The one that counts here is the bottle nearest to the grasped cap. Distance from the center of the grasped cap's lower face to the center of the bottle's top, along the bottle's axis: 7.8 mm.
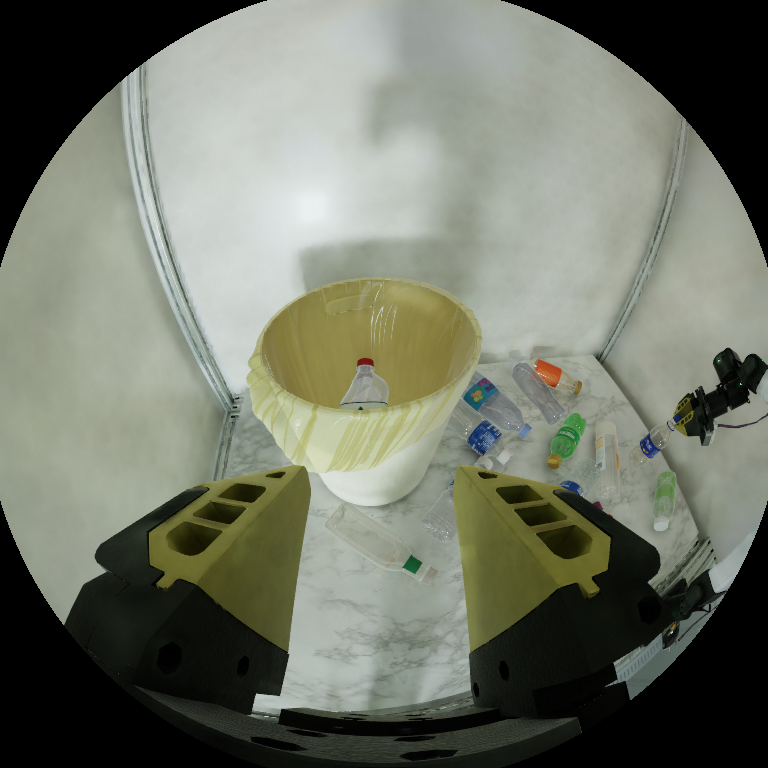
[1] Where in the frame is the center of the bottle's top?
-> (674, 422)
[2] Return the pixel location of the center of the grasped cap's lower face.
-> (677, 421)
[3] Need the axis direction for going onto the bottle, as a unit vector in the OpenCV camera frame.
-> [-0.01, 0.69, 0.73]
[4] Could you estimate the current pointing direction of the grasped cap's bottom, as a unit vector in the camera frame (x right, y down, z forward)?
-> [-0.02, 0.69, 0.72]
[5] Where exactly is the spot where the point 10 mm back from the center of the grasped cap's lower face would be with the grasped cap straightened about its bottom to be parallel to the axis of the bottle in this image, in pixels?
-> (680, 418)
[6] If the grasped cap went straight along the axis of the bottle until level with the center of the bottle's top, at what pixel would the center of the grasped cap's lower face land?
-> (675, 423)
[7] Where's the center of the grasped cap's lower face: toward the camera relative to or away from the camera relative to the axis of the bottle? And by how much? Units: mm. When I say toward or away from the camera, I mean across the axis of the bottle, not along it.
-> Unclear from this view: probably between 18.0 mm toward and 6.0 mm away. I'd look again from closer, or from another side.
